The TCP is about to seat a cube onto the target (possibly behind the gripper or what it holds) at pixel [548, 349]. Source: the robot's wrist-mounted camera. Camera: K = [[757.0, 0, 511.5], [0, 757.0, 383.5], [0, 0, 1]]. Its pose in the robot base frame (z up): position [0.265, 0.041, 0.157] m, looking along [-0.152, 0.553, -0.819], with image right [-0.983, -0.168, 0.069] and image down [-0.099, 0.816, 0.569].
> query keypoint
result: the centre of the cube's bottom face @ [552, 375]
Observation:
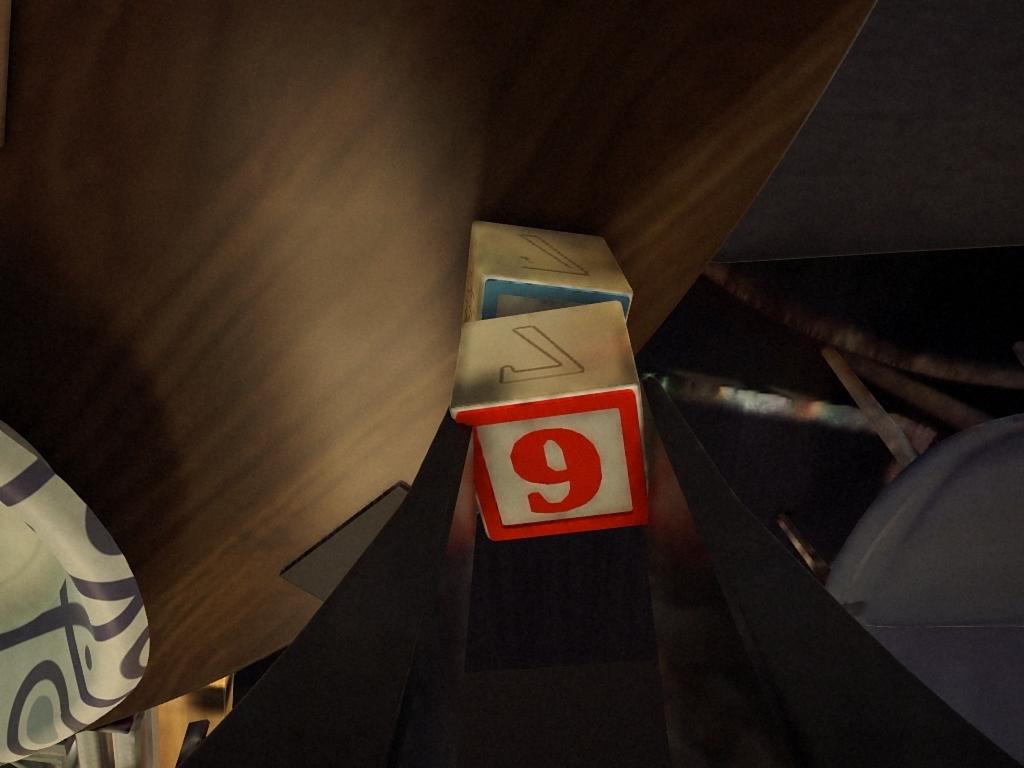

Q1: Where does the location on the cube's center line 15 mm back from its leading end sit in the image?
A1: [555, 423]
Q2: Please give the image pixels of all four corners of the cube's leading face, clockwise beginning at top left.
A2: [461, 321], [620, 296], [636, 425], [494, 444]
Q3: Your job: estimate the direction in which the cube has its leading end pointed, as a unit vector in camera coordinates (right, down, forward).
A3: [0.02, -0.57, 0.82]
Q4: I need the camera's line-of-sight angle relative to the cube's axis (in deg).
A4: 34
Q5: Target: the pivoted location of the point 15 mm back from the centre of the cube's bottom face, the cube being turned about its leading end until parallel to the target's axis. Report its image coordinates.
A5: [562, 422]
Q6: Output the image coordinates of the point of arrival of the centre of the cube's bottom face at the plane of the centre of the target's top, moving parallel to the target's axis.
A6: [549, 360]
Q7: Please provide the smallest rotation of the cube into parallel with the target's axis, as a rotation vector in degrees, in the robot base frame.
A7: [1, -5, 0]
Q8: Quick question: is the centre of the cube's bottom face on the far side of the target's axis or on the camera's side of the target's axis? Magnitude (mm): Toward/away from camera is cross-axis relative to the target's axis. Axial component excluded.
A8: 2.5 mm to the far side
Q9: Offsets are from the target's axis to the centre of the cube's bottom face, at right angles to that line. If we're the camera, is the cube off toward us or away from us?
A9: away from us
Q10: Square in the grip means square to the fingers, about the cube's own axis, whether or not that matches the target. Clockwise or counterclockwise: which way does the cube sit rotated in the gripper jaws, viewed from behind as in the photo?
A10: Counterclockwise
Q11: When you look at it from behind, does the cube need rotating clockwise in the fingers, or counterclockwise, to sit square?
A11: clockwise
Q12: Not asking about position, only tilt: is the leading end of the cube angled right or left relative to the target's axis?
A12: Right
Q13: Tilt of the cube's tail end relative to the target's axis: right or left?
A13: Left
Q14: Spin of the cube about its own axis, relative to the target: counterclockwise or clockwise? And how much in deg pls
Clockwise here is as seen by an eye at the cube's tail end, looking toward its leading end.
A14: 19° counterclockwise
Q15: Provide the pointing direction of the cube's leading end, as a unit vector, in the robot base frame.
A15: [-0.09, -0.02, -1.00]
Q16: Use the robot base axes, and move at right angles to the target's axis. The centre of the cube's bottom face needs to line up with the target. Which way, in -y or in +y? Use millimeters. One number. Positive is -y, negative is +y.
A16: 2.4
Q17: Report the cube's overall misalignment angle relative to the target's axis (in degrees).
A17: 5
